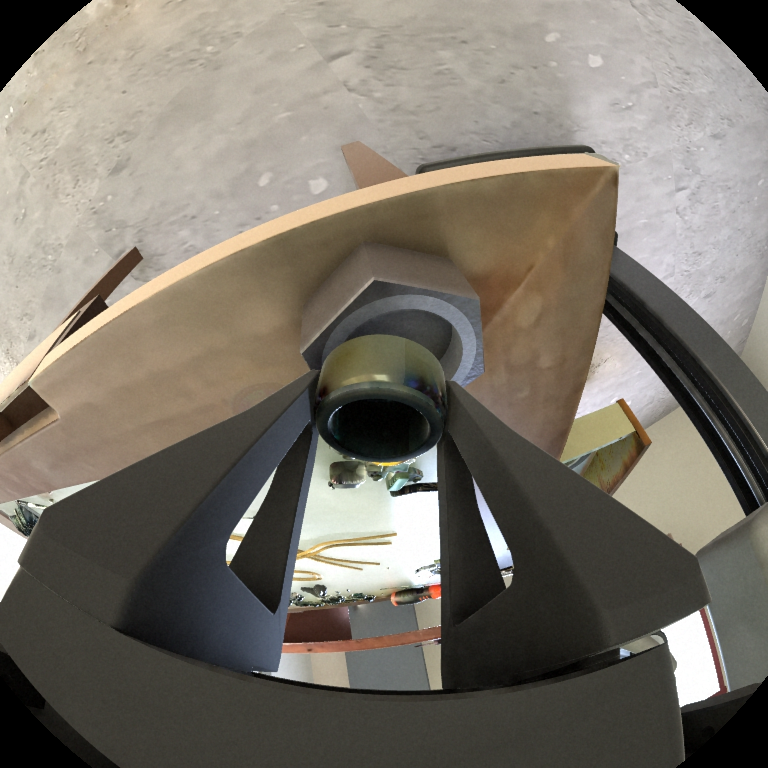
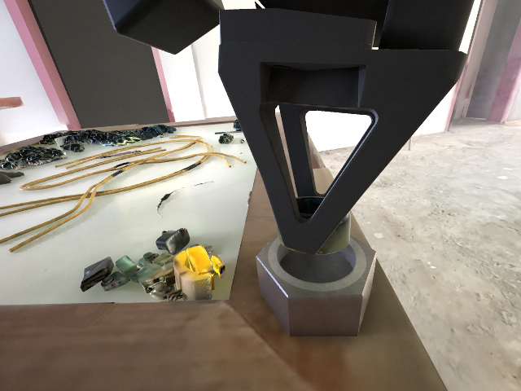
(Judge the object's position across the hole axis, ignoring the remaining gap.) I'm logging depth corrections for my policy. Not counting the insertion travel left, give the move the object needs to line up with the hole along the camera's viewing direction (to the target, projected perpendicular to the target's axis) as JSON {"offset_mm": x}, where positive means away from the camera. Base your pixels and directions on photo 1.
{"offset_mm": -1}
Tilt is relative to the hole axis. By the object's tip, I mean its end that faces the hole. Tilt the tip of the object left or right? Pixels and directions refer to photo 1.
Left
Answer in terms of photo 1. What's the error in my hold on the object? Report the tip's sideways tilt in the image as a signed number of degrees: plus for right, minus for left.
11.2°
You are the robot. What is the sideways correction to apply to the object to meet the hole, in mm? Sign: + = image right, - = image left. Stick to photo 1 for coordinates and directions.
+6 mm
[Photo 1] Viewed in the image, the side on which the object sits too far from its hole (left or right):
Left
